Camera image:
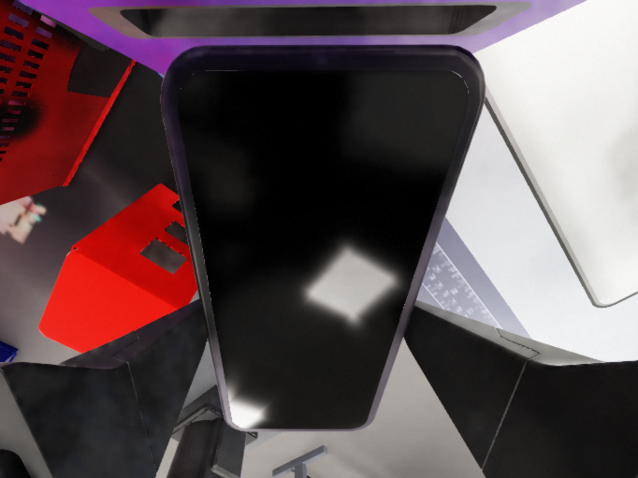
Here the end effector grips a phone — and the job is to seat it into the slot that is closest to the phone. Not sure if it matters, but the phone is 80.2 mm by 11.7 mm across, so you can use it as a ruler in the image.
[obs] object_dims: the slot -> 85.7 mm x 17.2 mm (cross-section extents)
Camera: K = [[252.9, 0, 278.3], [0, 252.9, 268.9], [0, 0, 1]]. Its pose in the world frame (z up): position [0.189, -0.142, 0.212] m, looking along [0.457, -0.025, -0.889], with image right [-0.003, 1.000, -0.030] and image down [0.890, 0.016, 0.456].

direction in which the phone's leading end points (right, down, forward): [0.00, -0.86, -0.51]
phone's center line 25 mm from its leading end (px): [315, 161]
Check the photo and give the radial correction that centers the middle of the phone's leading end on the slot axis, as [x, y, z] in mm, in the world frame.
[0.0, -4.9, -6.8]
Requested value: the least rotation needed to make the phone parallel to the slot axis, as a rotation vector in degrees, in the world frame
[0, -4, 0]
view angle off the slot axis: 73 degrees
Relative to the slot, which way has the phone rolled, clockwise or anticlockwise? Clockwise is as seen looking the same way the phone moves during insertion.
clockwise
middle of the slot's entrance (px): [302, 23]
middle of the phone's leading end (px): [323, 48]
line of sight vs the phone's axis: 80 degrees
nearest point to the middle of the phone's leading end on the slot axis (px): [301, 56]
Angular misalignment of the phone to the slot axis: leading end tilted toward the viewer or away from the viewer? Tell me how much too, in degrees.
4 degrees toward
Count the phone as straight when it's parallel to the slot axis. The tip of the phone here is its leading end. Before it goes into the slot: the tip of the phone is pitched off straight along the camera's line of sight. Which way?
Toward the lens
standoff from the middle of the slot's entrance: 7 mm
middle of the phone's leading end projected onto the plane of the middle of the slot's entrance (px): [326, 10]
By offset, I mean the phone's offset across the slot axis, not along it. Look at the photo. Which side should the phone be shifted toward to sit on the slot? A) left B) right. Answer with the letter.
A
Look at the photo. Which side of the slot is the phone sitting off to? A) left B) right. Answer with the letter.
B
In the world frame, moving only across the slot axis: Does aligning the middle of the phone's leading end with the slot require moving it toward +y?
no
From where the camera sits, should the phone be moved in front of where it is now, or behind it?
behind
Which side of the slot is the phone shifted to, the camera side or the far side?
The camera side, 6 mm.
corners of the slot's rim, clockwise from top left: [113, 9], [504, 4], [457, 34], [150, 37]
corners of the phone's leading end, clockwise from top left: [176, 42], [478, 41], [449, 52], [191, 53]
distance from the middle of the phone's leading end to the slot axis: 8 mm
